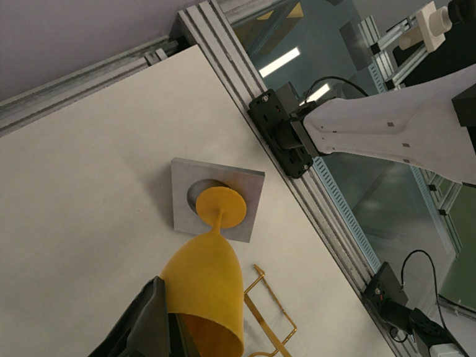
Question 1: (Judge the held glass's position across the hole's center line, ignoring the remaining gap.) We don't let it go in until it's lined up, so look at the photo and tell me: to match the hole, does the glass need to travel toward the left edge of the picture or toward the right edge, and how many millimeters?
Toward the left edge, 17.1 mm

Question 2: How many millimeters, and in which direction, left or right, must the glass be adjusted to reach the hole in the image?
17.1 mm, left

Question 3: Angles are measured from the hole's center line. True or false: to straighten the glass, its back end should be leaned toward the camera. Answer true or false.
false
